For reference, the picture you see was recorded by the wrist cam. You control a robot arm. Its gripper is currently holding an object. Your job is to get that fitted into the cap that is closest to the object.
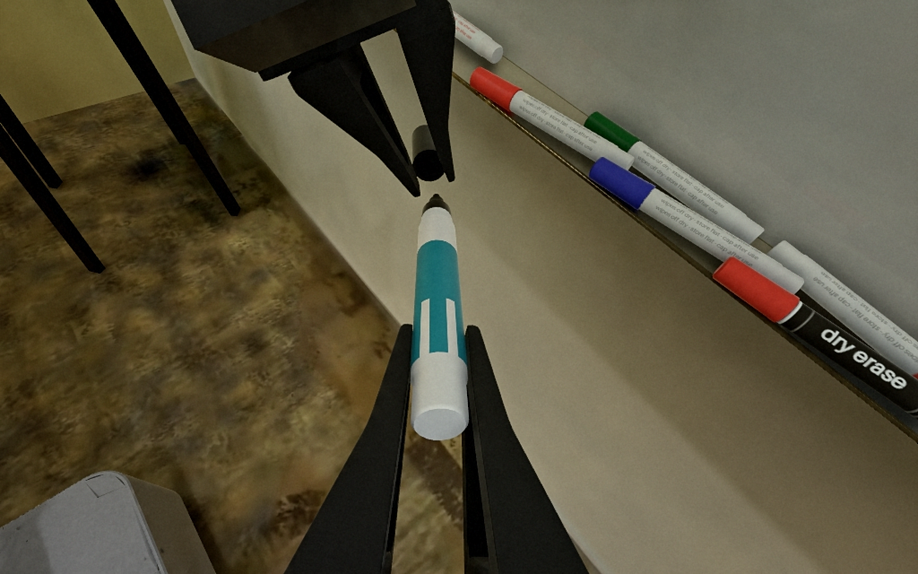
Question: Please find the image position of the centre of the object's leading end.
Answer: (436, 195)

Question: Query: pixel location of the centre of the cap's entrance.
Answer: (429, 166)

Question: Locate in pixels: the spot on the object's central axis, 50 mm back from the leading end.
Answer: (437, 248)

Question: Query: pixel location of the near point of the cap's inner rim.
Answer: (427, 152)

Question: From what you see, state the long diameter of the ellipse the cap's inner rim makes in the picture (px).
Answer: 27 px

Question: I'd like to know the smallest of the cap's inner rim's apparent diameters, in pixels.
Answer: 26 px

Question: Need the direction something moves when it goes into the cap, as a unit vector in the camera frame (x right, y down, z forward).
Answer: [-0.12, -0.64, 0.76]

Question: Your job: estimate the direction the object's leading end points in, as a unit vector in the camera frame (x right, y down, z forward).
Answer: [-0.05, -0.60, 0.80]

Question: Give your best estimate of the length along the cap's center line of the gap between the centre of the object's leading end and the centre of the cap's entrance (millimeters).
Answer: 22.0 mm

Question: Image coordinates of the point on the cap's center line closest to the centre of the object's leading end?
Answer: (432, 185)

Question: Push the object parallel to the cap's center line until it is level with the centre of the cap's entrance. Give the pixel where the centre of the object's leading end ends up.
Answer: (432, 175)

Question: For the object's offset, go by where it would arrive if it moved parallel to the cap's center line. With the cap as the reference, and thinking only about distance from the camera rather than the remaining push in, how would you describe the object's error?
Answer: Further from the camera than the target

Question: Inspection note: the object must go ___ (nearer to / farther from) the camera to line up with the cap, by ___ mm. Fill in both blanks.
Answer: Nearer to, 5.7 mm

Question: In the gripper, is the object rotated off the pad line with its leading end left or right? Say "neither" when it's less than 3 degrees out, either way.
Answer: neither

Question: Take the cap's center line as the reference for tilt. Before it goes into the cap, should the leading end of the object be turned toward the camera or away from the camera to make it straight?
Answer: toward

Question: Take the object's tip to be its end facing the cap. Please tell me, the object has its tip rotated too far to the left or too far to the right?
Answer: Too far to the right.

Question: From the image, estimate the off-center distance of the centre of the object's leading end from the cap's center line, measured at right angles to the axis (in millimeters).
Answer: 5.8 mm
